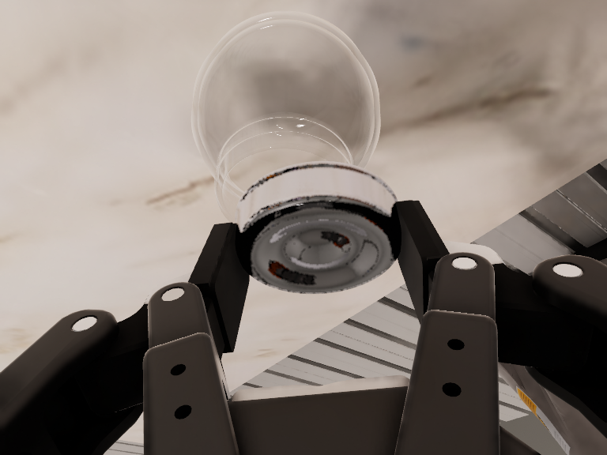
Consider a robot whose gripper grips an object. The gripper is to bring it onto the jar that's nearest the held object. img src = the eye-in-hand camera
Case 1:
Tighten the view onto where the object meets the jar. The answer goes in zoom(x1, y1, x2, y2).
zoom(180, 30, 500, 350)
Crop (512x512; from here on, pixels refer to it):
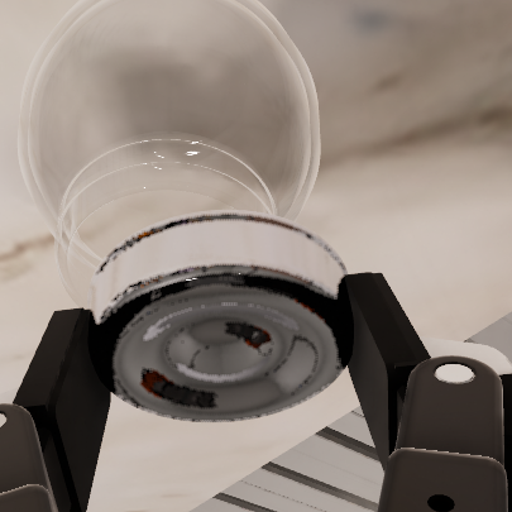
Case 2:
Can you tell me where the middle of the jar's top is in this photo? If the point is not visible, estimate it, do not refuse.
(167, 272)
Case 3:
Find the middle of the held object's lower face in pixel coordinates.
(218, 302)
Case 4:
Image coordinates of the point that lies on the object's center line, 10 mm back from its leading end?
(221, 342)
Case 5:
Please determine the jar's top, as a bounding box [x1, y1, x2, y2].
[57, 184, 278, 341]
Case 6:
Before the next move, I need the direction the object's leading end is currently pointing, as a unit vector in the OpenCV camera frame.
[-0.04, -0.79, 0.61]
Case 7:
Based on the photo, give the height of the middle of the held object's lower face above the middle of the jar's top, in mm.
10
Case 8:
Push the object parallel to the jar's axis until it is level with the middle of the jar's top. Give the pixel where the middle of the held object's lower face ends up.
(216, 268)
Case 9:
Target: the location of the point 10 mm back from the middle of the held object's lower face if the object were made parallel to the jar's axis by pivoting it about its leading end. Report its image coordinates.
(220, 341)
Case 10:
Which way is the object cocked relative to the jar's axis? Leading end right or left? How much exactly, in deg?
1° left
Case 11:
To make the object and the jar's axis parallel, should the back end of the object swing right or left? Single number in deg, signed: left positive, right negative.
1
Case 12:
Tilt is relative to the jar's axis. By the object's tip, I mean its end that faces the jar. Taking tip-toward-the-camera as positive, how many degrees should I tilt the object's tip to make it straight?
-4 degrees
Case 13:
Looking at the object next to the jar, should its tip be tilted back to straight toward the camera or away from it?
Its tip should be tilted back away from the camera.
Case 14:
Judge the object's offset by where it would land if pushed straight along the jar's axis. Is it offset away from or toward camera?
Toward
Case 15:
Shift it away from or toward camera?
Away
